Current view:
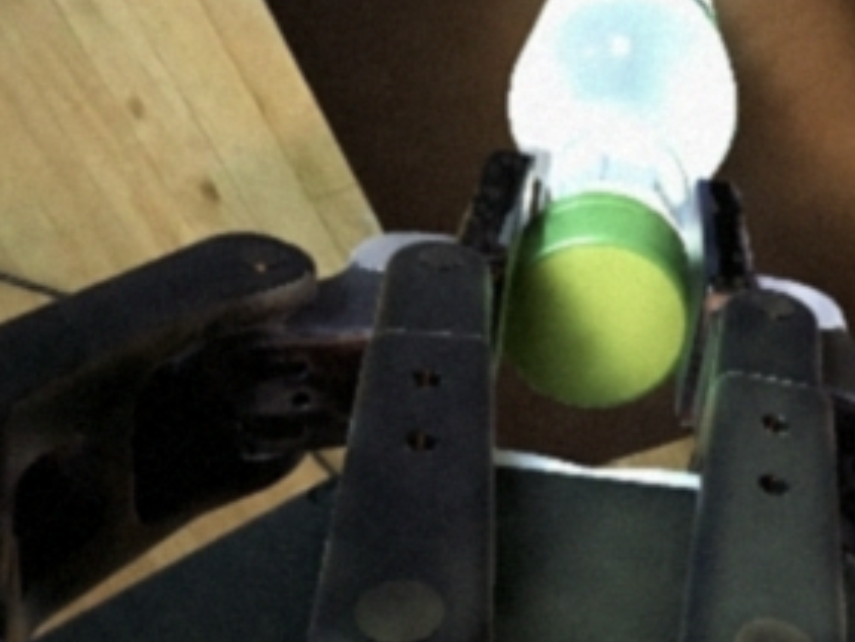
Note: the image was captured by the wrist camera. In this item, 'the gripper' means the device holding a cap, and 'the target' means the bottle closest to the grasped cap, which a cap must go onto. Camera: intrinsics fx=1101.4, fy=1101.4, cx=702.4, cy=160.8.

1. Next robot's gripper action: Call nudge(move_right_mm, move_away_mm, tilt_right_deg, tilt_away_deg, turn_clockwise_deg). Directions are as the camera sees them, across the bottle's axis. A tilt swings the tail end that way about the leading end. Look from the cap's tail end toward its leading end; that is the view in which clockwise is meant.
nudge(1.6, -1.7, 0, 1, 0)
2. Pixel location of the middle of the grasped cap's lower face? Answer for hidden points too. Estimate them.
[599, 274]
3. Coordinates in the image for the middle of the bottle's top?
[612, 244]
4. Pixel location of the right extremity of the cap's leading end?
[690, 281]
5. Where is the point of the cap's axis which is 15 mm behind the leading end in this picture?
[595, 322]
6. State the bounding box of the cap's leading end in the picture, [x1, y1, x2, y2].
[508, 190, 690, 353]
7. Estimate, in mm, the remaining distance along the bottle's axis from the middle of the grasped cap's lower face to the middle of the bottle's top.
7.3 mm
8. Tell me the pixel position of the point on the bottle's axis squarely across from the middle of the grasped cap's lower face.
[611, 265]
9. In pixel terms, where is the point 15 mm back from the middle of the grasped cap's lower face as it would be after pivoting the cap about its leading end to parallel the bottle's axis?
[594, 324]
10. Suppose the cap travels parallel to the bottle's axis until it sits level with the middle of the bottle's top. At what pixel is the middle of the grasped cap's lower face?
[602, 253]
